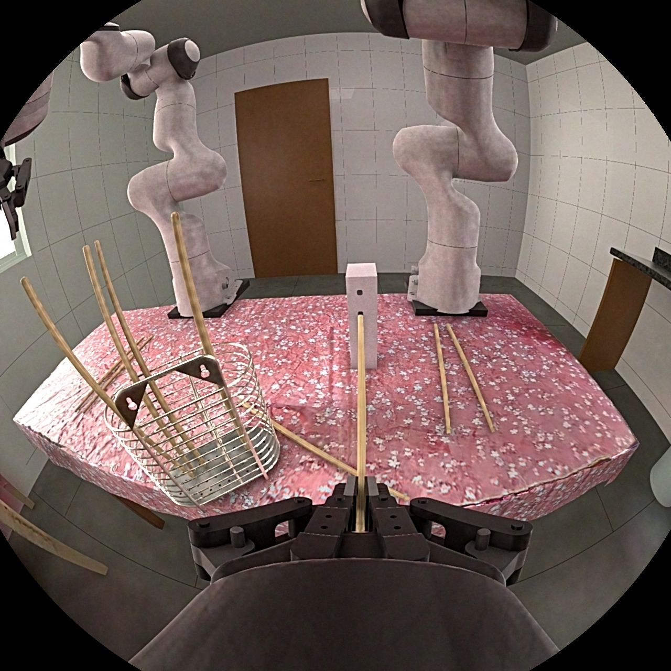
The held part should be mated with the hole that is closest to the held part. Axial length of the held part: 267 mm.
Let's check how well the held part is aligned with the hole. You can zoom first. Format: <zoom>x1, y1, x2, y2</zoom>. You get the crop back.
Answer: <zoom>320, 260, 420, 360</zoom>
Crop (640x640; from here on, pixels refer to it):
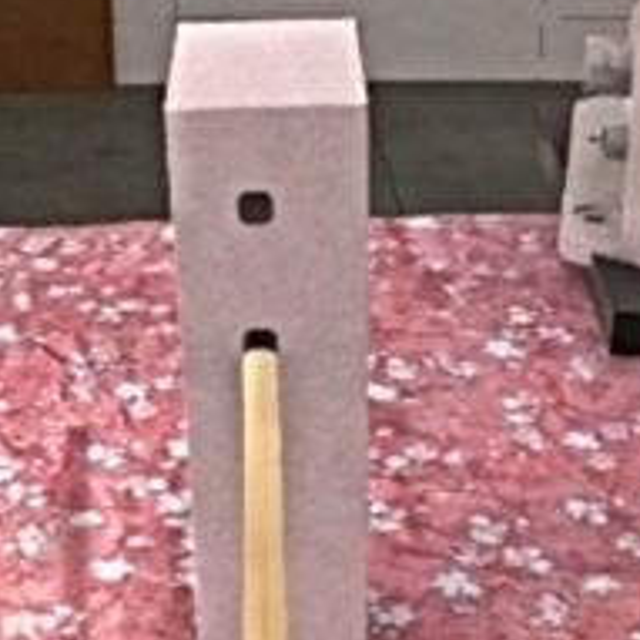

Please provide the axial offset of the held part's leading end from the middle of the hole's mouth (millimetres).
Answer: 14.5

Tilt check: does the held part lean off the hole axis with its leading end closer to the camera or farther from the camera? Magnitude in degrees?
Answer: 0°

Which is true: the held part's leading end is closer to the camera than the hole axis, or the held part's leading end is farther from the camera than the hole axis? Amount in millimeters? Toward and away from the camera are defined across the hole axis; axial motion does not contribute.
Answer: 4.3 mm closer

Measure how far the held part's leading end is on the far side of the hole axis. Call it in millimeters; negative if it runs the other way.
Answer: -4.3

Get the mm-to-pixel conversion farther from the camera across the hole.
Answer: 4.1

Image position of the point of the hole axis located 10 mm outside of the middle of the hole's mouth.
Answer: (260, 366)

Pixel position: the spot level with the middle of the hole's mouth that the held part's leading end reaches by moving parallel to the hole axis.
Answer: (260, 326)

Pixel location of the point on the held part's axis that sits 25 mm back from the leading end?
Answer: (261, 419)

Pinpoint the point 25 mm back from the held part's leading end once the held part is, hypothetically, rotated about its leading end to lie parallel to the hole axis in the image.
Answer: (259, 420)

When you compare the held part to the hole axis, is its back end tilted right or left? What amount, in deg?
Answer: 1° right

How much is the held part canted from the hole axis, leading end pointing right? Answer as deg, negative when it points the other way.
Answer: -1

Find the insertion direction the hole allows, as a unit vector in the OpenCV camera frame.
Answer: [0.09, -0.54, 0.84]

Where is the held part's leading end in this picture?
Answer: (260, 358)

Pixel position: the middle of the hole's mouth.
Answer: (260, 344)

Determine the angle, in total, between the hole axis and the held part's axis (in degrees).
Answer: 1
